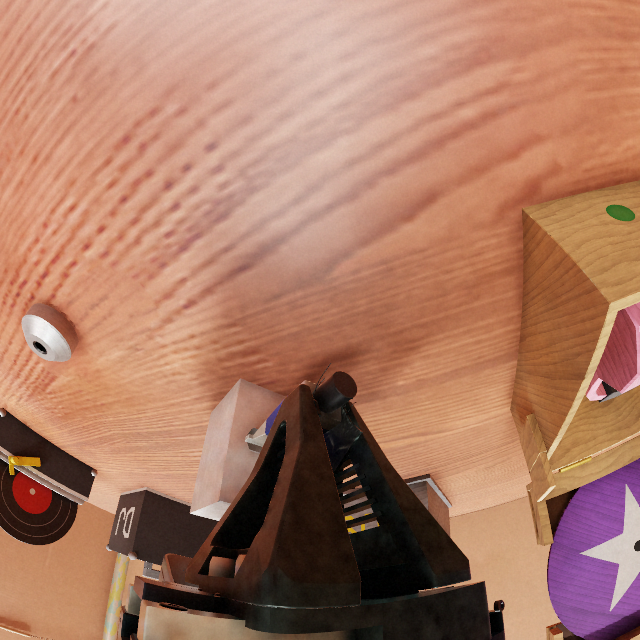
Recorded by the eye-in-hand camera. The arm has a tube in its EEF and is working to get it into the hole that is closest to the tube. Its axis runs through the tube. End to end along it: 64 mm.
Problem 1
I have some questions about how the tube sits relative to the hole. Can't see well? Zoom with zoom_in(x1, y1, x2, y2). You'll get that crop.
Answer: zoom_in(200, 370, 370, 540)
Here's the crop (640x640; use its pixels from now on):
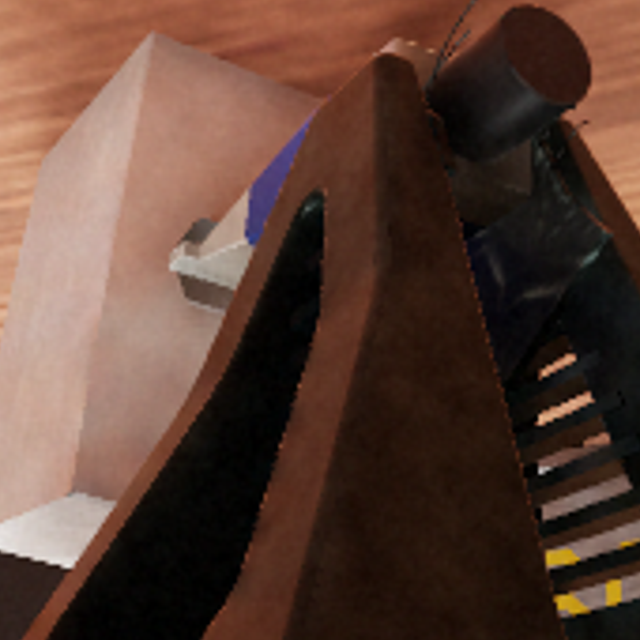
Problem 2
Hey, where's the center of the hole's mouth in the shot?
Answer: (253, 278)
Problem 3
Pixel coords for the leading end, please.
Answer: (245, 285)
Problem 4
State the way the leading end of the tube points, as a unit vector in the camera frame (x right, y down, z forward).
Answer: [-0.56, 0.61, 0.56]
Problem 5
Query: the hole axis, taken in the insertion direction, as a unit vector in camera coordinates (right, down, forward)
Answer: [-0.57, 0.59, 0.57]
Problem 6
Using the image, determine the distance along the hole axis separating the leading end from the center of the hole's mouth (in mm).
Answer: 1.9 mm
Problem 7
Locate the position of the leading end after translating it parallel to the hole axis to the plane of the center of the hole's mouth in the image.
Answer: (239, 289)
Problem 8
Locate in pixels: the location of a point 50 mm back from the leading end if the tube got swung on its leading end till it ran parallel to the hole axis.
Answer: (470, 127)
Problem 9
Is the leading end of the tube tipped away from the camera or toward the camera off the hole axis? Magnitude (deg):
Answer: 0 degrees
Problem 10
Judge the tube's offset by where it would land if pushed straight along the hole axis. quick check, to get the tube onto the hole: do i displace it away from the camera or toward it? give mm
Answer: away from the camera, 2.8 mm
